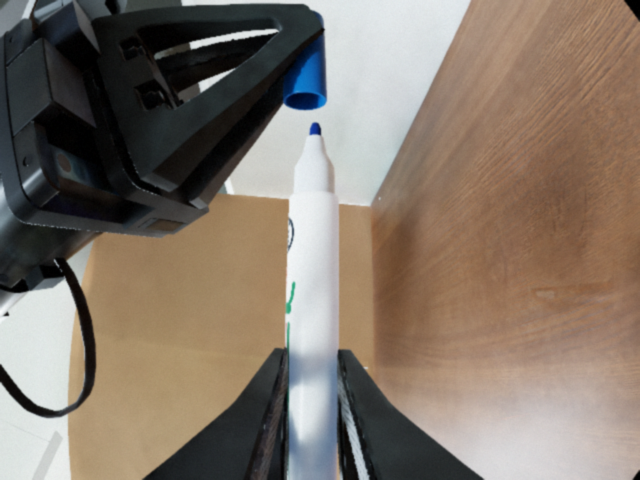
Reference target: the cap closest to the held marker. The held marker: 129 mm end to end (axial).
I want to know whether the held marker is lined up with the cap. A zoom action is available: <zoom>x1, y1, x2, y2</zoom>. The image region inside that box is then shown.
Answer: <zoom>240, 80, 370, 210</zoom>
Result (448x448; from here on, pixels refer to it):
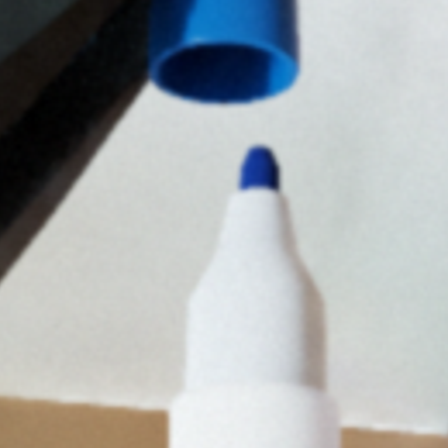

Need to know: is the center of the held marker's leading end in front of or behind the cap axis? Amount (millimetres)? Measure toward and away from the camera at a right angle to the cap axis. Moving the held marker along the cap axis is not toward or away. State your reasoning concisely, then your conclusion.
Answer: Leading end at [260, 146], cap at [223, 73]
Gap along the axis ≈ 8.1 mm
Pushed straight in, it lands at [259, 74]
Its miss has a component of 1.1 px away from the viewer
Scale that way ≈ 4.33 px/mm
Offset = 1.1 / 4.33 = 0.3 mm
Answer: behind, 0.3 mm

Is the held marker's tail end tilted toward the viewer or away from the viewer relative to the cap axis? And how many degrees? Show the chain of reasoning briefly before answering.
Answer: If it were straight, the held marker would be seen about 67° from end-on
It's seen about 59° from end-on
Its tail end leans 67 - 59 = 8° toward the viewer, so its leading end points away from the viewer
Answer: toward, 8°
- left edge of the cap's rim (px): [157, 74]
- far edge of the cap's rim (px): [224, 101]
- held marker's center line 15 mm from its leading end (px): [257, 281]
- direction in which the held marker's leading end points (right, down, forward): [0.01, -0.98, 0.18]
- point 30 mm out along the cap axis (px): [223, 358]
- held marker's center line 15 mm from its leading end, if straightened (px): [261, 289]
